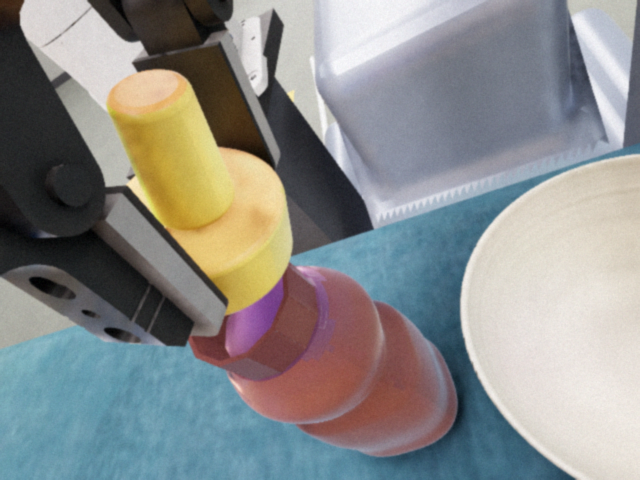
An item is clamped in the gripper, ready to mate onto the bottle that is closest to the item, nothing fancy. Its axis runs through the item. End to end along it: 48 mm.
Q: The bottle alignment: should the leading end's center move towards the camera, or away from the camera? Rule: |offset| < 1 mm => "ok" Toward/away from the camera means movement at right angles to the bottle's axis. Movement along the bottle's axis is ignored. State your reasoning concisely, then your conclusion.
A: Leading end at x=216, y=251, bottle at x=234, y=300
Gap along the axis ≈ 10.2 mm
Pushed straight on, it lands at x=240, y=268
Its miss has a component of 12.8 px away from the camera
Scale that way ≈ 2.39 px/mm
Offset = 12.8 / 2.39 = 5.4 mm
So: Towards
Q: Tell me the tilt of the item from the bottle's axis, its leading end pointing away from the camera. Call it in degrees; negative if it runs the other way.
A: 20
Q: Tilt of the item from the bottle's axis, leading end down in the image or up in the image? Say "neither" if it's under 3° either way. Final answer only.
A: Down
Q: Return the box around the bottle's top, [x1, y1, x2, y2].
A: [185, 244, 288, 365]
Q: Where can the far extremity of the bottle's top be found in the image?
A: x=201, y=277
